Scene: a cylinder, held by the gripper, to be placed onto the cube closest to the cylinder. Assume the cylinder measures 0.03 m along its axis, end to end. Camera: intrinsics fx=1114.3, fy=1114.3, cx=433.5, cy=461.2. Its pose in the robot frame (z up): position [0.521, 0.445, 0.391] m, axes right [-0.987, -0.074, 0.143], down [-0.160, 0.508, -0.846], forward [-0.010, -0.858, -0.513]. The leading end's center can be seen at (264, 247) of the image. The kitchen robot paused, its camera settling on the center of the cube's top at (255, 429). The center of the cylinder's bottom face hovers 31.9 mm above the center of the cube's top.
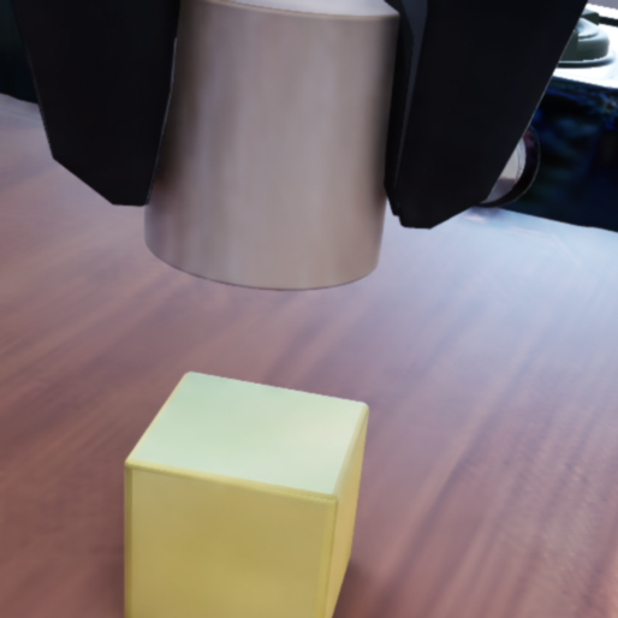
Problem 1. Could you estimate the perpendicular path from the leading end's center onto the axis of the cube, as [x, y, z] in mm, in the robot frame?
[1.1, -9.6, 0.0]

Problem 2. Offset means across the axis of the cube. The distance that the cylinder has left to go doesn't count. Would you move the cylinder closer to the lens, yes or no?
No

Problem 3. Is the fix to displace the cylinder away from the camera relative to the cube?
Yes

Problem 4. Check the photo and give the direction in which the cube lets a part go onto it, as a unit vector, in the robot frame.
[0.00, 0.00, -1.00]

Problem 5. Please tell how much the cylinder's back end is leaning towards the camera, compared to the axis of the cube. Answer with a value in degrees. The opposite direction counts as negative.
-1

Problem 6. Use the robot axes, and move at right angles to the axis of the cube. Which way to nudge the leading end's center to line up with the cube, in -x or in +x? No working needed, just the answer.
+x
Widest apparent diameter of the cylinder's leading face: 236 px
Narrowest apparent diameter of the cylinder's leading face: 80 px
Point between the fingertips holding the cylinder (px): (271, 151)
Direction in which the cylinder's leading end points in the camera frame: [-0.14, 0.86, 0.49]
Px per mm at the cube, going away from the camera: 3.4
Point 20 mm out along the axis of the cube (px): (264, 303)
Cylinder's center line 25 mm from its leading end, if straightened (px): (278, 37)
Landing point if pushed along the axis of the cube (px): (249, 463)
